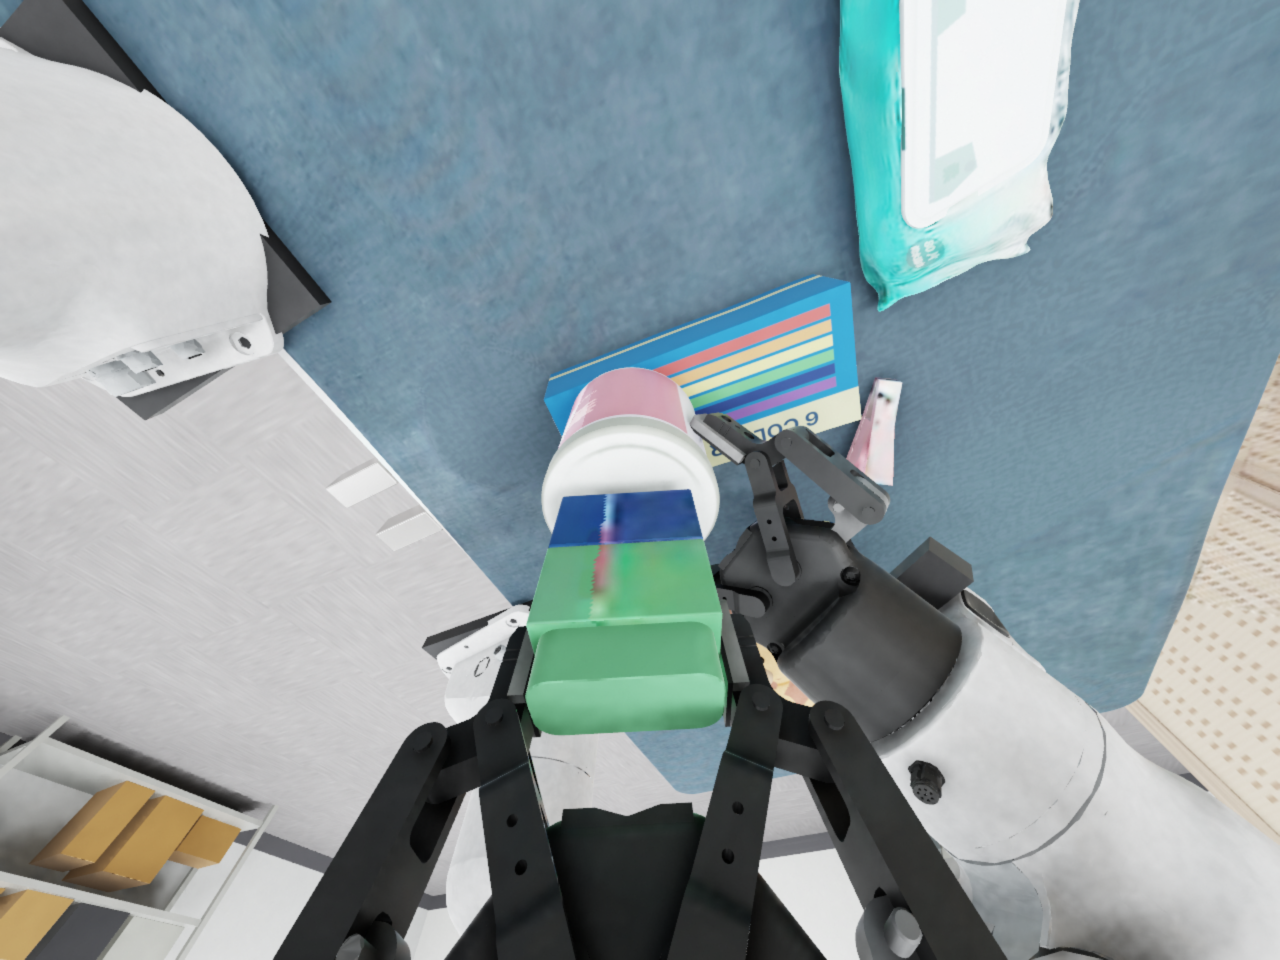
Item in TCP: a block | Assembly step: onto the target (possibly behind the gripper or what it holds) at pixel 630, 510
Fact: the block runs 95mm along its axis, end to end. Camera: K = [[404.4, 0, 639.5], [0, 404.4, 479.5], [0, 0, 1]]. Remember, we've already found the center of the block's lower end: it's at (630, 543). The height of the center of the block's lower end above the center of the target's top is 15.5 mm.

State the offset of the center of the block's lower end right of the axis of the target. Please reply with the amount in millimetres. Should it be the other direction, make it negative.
1
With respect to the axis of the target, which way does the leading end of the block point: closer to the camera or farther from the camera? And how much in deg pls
Farther, 3°
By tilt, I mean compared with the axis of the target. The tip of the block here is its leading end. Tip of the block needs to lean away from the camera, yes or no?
No
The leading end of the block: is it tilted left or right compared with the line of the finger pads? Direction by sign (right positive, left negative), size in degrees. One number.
0
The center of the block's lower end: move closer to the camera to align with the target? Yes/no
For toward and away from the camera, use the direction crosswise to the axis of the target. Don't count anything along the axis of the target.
Yes
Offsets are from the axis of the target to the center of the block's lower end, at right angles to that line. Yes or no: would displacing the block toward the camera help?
Yes
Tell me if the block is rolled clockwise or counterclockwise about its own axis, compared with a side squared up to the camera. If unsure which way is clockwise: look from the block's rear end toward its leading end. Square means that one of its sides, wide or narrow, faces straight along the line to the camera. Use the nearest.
Counterclockwise
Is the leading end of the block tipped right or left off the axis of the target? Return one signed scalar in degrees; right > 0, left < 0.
-1
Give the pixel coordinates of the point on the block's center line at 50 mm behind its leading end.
(630, 621)
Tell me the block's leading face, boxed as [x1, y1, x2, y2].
[562, 487, 691, 590]
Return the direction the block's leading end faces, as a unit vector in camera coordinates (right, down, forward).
[-0.02, -0.49, 0.87]
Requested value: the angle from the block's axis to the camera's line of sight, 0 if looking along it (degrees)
38°
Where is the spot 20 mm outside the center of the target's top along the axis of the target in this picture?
(629, 535)
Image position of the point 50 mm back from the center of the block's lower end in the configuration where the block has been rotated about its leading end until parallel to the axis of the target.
(628, 626)
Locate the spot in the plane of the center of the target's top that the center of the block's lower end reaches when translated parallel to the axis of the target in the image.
(631, 524)
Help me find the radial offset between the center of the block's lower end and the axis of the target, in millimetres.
9 mm
